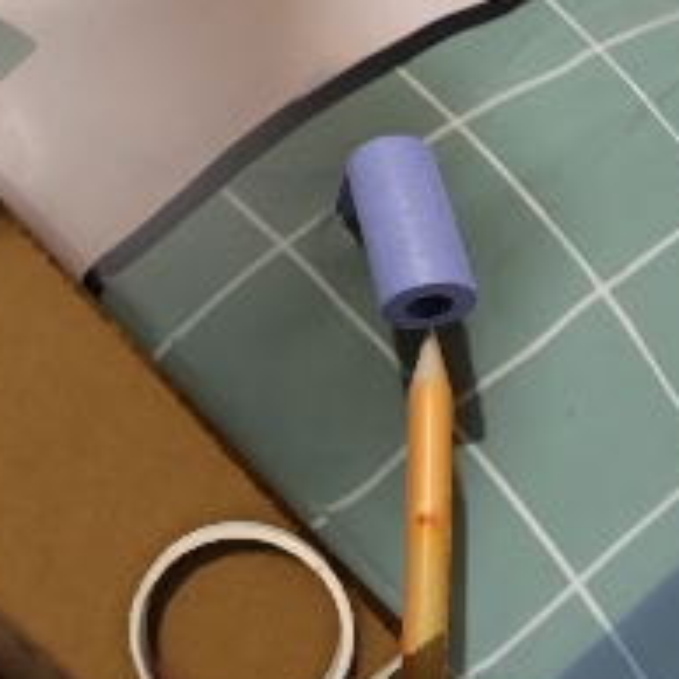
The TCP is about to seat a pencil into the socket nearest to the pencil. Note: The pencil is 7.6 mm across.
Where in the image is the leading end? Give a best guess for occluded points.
(430, 323)
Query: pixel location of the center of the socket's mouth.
(429, 306)
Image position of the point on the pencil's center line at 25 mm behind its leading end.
(429, 452)
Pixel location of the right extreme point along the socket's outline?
(454, 302)
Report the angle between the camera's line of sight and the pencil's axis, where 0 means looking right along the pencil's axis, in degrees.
63
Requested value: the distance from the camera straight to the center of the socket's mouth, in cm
11.8 cm
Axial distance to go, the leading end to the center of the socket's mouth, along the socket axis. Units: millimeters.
1.6 mm
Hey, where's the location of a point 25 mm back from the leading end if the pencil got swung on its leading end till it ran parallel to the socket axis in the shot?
(459, 449)
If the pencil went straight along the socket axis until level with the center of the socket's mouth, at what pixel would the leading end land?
(428, 315)
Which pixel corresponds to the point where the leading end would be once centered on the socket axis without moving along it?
(431, 314)
